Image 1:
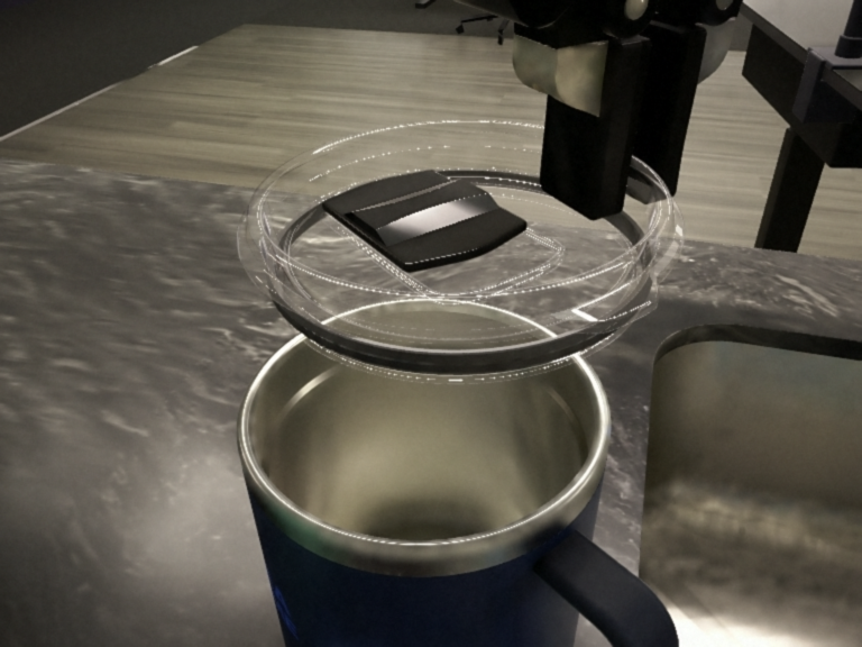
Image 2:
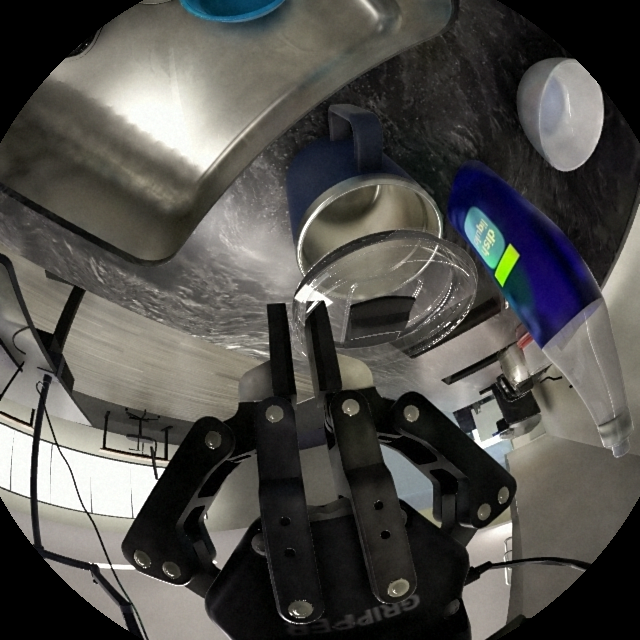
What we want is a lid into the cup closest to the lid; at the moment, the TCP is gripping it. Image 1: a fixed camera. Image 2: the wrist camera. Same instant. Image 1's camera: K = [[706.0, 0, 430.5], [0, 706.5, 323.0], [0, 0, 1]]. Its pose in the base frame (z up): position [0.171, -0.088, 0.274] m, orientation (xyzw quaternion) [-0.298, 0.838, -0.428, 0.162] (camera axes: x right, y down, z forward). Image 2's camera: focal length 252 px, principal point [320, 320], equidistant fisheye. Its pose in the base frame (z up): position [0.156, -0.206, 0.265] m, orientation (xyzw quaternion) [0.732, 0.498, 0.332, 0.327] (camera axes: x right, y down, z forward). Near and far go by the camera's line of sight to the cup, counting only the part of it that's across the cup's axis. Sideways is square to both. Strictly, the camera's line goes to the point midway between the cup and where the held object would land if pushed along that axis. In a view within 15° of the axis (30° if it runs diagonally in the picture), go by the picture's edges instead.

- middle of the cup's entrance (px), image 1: [423, 396]
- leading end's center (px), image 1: [458, 268]
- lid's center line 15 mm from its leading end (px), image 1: [457, 206]
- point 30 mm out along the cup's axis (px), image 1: [420, 293]
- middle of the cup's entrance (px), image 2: [374, 251]
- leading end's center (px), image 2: [378, 295]
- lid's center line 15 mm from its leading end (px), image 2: [387, 321]
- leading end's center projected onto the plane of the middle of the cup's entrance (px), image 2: [359, 250]
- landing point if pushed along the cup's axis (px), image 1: [457, 385]
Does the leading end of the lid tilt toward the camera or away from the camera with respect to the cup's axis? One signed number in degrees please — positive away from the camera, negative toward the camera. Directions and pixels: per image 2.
-1
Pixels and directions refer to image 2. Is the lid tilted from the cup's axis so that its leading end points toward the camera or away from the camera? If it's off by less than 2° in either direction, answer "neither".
neither
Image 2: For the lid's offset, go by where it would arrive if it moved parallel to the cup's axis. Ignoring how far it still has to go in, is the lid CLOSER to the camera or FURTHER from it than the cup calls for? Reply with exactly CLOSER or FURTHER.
CLOSER
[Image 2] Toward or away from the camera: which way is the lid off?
Toward the camera
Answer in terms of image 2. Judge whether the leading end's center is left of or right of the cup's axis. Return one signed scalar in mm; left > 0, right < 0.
8
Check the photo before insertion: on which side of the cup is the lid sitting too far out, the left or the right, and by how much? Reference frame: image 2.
The left, 8 mm
